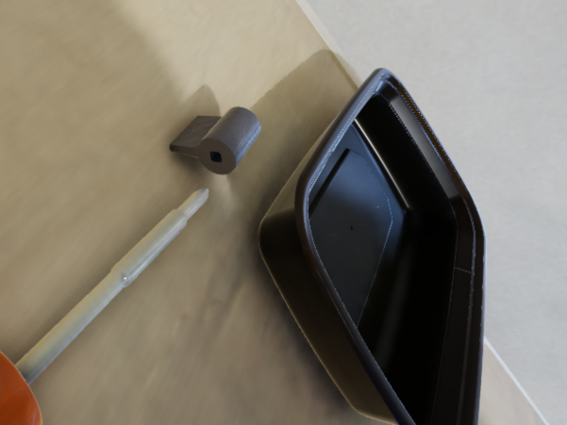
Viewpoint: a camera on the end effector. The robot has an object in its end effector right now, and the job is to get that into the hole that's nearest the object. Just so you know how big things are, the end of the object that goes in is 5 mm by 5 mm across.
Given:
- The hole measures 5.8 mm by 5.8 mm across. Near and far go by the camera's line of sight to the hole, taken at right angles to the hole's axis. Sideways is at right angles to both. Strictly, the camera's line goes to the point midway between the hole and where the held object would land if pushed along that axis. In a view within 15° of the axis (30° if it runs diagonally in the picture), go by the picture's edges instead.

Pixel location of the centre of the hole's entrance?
(215, 156)
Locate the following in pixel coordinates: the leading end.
(207, 189)
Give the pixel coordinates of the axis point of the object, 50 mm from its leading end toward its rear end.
(132, 264)
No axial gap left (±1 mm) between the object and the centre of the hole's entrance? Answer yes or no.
No
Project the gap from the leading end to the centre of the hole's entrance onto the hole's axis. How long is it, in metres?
0.0183 m
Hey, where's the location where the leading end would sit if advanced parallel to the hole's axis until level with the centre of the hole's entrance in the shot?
(225, 165)
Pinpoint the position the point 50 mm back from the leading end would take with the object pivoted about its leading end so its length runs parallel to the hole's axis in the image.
(143, 275)
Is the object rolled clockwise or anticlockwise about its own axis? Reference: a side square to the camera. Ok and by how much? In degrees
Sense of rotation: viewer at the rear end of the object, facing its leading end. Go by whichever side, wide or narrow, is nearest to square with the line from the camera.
Can't tell exactly from this view: somewhere between 46° clockwise and 16° clockwise. A closer look or another angle would help.
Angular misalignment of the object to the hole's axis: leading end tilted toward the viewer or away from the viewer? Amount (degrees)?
Away, 1°
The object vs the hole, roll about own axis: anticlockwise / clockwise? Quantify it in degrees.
Hard to tell from this view: probably between 2° clockwise and 28° anticlockwise. A closer look or another angle would help.
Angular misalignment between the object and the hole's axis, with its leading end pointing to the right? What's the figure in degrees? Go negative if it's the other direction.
6
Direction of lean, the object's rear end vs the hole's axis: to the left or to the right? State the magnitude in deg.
Left, 6°
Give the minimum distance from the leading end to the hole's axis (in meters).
0.0058 m
